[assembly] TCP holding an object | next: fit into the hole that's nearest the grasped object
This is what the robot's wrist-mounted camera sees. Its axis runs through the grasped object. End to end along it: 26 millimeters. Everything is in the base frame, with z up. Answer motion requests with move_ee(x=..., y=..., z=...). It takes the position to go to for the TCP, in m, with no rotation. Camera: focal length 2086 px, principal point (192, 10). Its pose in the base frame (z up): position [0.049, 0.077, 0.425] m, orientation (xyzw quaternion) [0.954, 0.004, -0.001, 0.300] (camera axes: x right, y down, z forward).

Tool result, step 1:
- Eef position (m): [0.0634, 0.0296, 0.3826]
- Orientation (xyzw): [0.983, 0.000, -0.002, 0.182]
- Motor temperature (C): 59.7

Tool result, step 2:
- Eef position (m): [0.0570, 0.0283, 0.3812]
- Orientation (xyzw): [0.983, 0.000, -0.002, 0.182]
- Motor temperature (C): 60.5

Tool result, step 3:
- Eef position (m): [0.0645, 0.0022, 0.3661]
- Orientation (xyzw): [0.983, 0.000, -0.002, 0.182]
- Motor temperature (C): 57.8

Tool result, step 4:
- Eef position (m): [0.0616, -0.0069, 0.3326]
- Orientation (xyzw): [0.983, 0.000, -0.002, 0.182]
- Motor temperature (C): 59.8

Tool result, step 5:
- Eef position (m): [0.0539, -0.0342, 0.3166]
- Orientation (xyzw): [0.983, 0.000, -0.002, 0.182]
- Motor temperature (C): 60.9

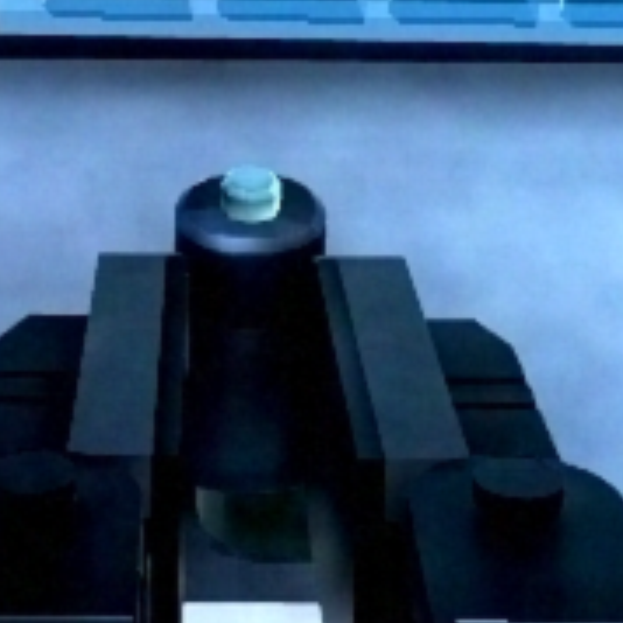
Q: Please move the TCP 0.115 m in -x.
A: move_ee(x=-0.0611, y=-0.0342, z=0.3166)

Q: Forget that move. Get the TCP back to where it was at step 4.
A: move_ee(x=0.0616, y=-0.0069, z=0.3326)
